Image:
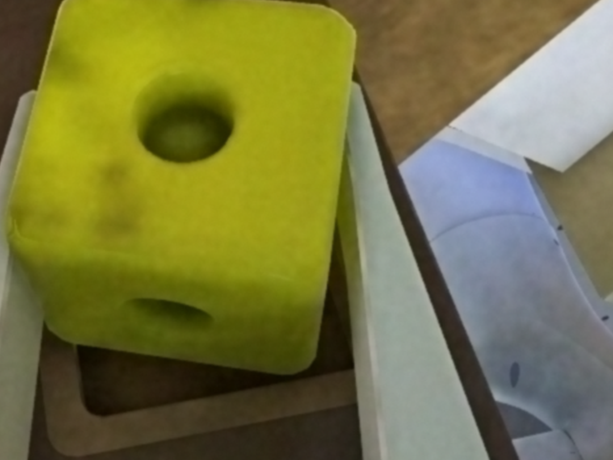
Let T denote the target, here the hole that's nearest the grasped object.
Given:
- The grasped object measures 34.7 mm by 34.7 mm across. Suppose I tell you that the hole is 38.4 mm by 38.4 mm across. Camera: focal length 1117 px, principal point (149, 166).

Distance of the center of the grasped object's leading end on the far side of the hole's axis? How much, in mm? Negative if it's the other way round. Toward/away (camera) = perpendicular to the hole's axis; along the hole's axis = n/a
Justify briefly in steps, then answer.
Leading end at (198, 241), hole at (200, 272)
Gap along the axis ≈ 6.9 mm
Pushed straight in, it lands at (200, 270)
Its miss has a component of 1.6 px further from the camera
Scale that way ≈ 5.9 px/mm
Offset = 1.6 / 5.9 = 0.3 mm
Answer: 0.3

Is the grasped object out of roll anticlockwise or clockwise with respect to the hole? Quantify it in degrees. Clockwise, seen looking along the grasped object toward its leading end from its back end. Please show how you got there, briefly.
Across its leading end, its midline runs from (76, 225) to (324, 258)
Matched to the hole, that would run from (75, 267) to (321, 216)
So it's rolled about 21° clockwise
Answer: Clockwise, 21°

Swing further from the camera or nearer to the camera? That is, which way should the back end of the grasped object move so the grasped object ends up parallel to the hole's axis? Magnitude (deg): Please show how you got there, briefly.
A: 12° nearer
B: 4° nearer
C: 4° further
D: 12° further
If it were straight, the grasped object would be seen about 36° from end-on
It's seen about 24° from end-on
Its back end leans 36 - 24 = 12° nearer to the camera, so its leading end points further from the camera
Answer: D

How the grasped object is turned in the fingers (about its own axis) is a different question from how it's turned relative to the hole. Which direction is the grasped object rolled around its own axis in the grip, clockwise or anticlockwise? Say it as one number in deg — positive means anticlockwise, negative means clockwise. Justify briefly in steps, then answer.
Across its leading end, its midline runs from (76, 225) to (324, 258)
Square in the fingers, that would run from (74, 243) to (325, 240)
So it's rolled about 9° clockwise
Answer: -9

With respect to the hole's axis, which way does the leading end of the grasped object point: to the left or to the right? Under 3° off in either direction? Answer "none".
none
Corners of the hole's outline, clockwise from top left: (50, 192), (299, 147), (374, 365), (83, 420)
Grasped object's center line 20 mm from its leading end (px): (190, 175)
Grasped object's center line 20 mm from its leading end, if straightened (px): (191, 145)
